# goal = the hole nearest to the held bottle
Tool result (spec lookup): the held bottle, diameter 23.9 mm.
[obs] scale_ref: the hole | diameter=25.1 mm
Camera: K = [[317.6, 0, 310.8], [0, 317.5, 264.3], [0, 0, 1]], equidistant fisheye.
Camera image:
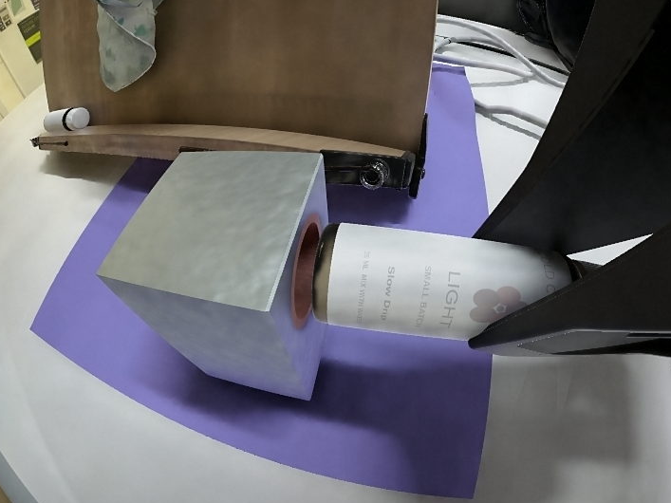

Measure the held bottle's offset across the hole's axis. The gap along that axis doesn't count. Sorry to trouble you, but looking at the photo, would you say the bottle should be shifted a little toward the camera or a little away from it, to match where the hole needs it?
away
